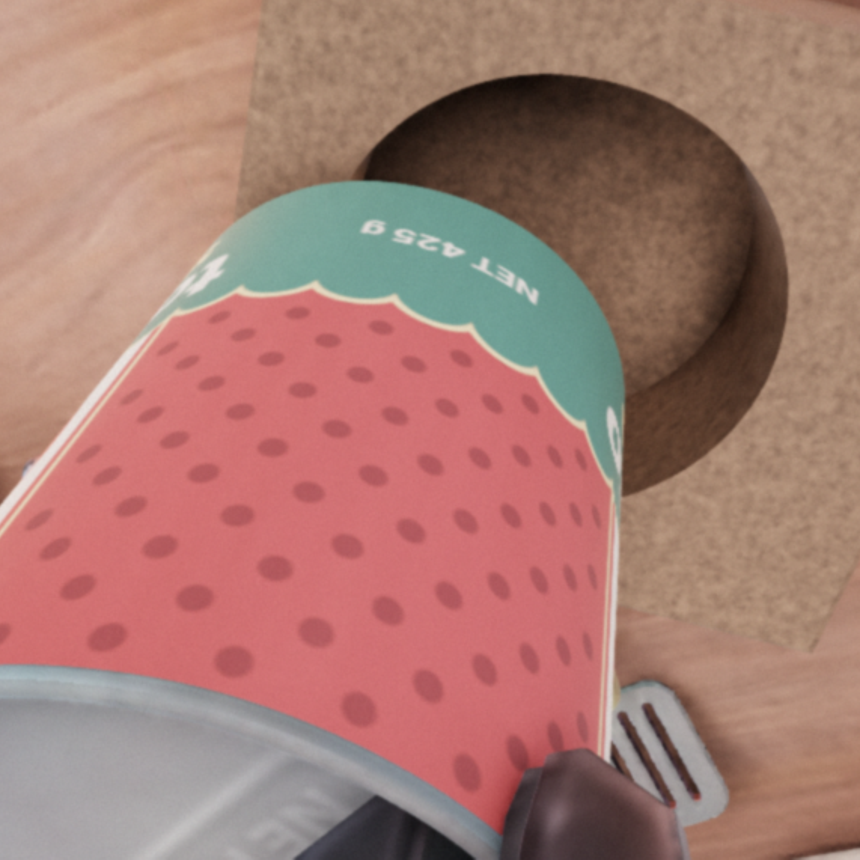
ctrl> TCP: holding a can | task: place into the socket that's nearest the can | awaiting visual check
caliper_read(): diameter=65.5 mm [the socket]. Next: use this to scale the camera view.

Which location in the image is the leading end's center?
(394, 389)
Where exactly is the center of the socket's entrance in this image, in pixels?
(546, 310)
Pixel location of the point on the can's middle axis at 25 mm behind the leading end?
(352, 502)
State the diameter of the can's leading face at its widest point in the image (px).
457
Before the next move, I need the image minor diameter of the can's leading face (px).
366
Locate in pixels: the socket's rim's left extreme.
(318, 264)
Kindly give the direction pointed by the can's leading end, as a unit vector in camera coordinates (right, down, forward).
[0.17, -0.54, 0.82]
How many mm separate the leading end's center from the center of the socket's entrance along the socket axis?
5.6 mm
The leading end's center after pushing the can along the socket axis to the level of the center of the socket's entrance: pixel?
(400, 372)
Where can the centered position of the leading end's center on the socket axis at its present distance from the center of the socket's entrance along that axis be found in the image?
(545, 326)
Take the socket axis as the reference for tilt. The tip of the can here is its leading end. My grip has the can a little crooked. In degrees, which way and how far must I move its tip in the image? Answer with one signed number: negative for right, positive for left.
2°
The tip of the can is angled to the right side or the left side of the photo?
It is angled to the right side.
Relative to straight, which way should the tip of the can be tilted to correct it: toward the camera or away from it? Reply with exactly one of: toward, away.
away
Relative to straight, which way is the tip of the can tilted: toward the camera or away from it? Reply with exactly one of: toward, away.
toward
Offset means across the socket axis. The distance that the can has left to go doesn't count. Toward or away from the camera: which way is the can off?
Away from the camera
